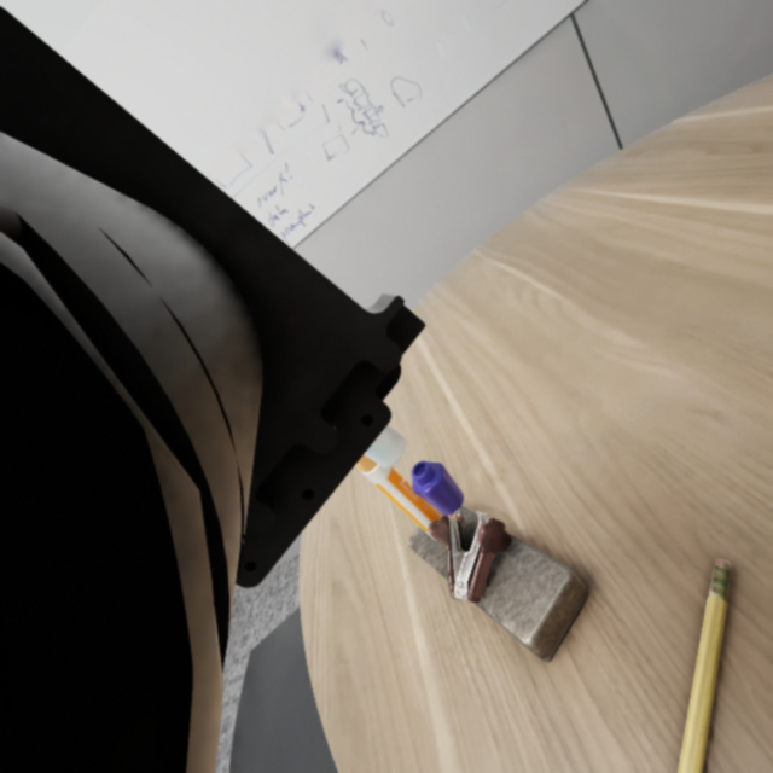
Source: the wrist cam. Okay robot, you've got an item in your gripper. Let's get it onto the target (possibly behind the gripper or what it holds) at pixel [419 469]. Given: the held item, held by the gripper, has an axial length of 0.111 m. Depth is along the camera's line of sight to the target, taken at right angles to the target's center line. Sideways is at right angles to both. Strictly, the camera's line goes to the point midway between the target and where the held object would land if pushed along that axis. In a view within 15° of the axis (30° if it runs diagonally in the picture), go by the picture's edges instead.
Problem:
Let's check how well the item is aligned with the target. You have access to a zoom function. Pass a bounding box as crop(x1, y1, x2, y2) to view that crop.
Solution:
crop(350, 410, 480, 540)
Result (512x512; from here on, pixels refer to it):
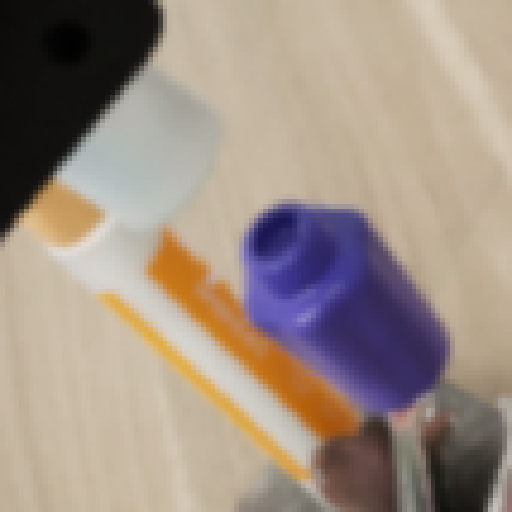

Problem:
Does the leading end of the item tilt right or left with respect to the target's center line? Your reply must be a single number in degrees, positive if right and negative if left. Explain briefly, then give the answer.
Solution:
Leading end at [172, 166]
10 mm back along its center line: [110, 123]
If it were straight, that would be at [122, 115]
The difference has a component of 14.5 px left
At about 8.63 px/mm, that's 14.5 / 8.63 = 1.7 mm
Its back end leans asin(1.7 / 10) = 10° that way, so its leading end points right
Answer: 10
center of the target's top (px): [274, 234]
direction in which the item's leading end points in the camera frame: [0.73, 0.56, 0.40]
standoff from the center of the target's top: 16.9 mm
